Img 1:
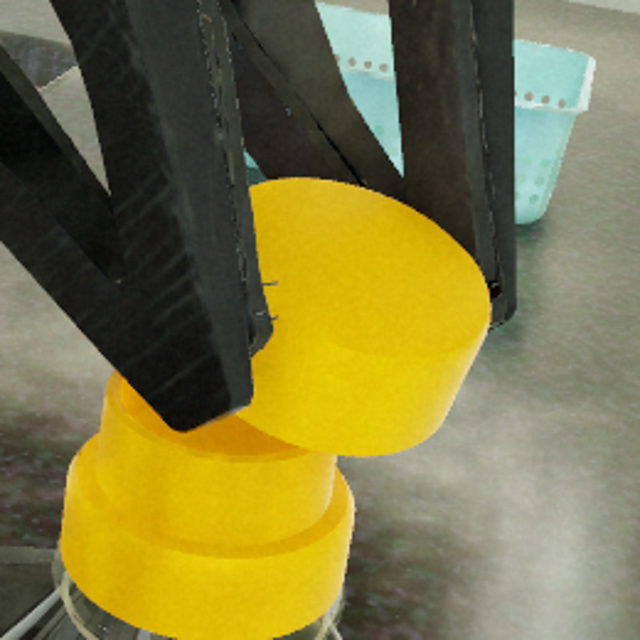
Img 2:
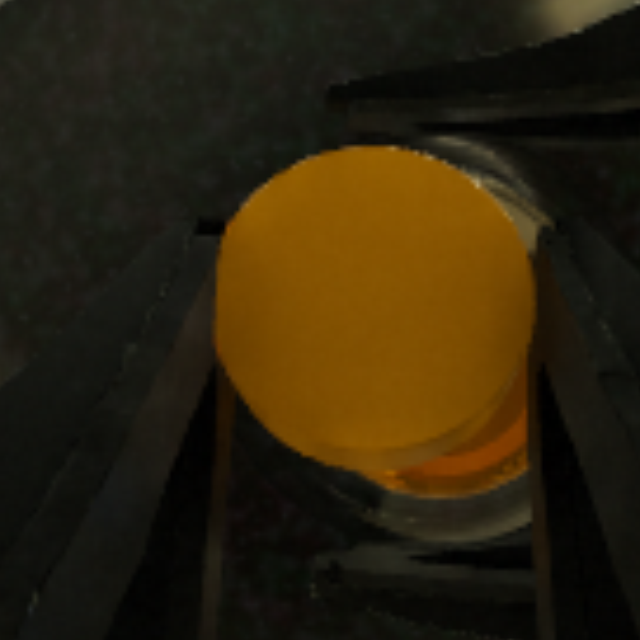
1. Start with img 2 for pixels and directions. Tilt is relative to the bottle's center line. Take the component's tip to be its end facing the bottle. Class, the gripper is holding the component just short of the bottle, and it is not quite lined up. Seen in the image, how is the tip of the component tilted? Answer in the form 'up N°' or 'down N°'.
down 14°

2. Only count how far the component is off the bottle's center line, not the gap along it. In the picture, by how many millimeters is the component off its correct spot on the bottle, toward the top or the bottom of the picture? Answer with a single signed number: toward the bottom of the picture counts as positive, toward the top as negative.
-5.0 mm

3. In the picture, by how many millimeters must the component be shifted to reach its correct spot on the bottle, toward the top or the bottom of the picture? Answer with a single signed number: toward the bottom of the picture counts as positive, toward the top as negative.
+5.0 mm

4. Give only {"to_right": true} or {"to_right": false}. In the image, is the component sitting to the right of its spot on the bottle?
{"to_right": false}

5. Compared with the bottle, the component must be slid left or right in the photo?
Right
